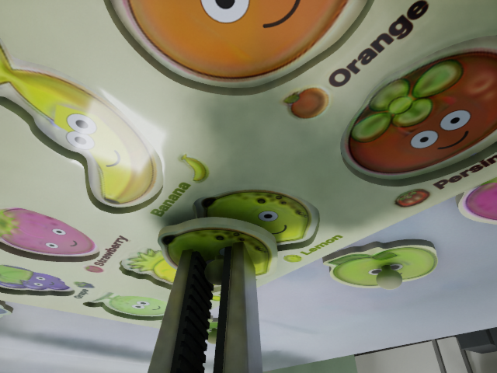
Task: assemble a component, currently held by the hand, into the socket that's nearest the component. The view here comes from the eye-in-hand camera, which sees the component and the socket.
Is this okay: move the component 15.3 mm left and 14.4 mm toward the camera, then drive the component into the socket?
No. That move goes the wrong way. Swing the component's rear end 4° away from the camera, pivoting on its leading end. Shift the component 15.3 mm right and 14.4 mm toward the camera. Then slide it straight in.
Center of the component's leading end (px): (221, 250)
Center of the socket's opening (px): (257, 224)
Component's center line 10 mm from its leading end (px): (219, 271)
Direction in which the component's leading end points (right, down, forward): [0.00, -0.75, 0.66]
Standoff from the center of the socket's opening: 5.5 mm
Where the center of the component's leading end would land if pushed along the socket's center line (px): (221, 239)
